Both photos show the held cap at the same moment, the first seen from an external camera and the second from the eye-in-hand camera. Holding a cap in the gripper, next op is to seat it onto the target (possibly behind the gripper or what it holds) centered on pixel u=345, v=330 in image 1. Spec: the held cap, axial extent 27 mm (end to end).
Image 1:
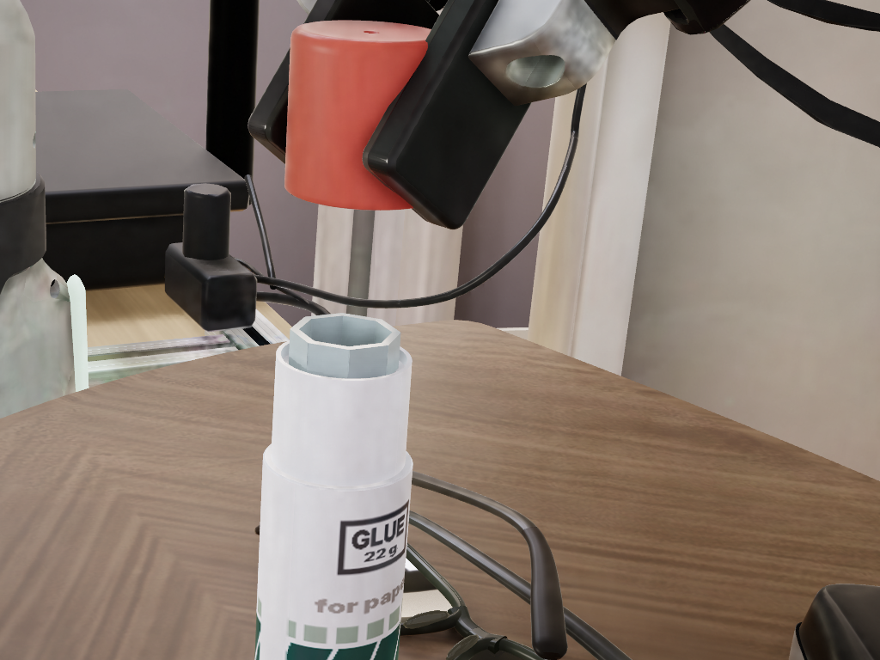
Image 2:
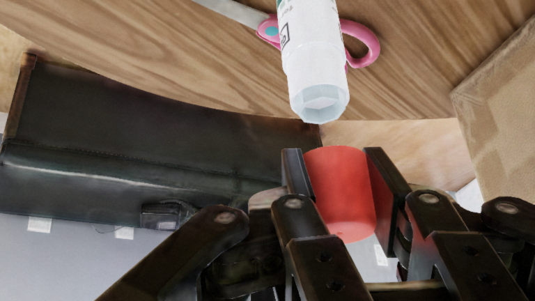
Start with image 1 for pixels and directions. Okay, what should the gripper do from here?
It's lined up and straight, so guide it straight on.

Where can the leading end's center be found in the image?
(363, 190)

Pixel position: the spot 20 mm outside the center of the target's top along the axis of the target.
(352, 217)

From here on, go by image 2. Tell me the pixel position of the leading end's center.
(330, 163)

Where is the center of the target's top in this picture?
(321, 111)

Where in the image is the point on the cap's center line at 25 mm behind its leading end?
(339, 229)

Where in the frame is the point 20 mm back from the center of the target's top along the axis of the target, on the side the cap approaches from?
(327, 155)

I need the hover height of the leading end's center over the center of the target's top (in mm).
24.4 mm

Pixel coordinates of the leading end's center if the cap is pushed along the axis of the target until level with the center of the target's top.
(322, 108)

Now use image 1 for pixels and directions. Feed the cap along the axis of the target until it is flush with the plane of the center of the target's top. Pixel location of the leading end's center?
(355, 328)
